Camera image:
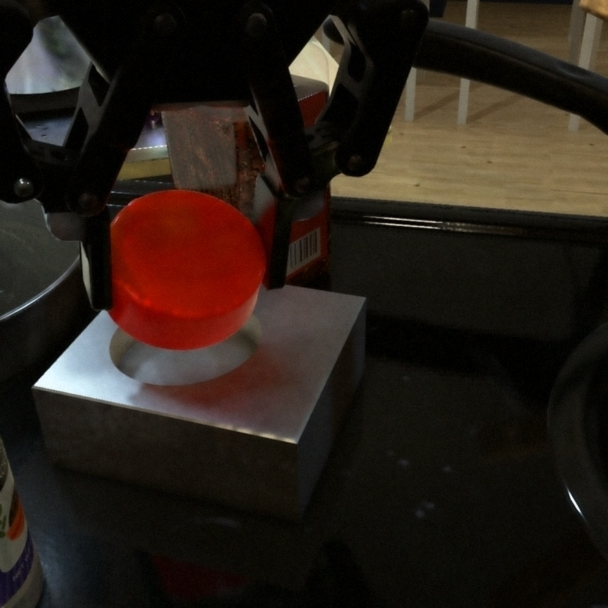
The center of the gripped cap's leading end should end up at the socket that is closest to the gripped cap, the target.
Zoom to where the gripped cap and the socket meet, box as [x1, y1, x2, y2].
[0, 130, 310, 440]
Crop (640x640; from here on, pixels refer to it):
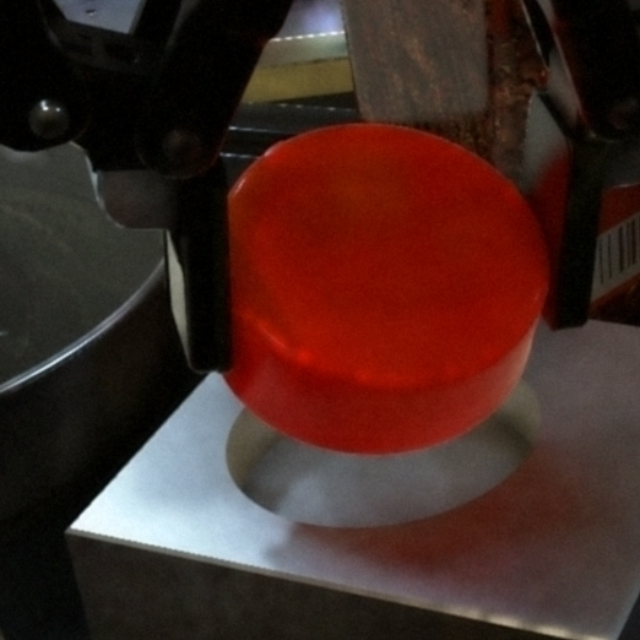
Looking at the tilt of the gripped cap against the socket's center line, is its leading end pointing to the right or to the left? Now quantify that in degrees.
Left, 10°
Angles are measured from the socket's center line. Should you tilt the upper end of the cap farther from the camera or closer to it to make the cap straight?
farther
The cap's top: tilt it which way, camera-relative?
Away from the camera.
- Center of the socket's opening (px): x=383, y=428
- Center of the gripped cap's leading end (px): x=370, y=323
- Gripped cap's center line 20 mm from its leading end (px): x=384, y=255
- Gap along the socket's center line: 23 mm
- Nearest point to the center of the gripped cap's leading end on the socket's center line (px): x=370, y=323
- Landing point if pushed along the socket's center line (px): x=383, y=428
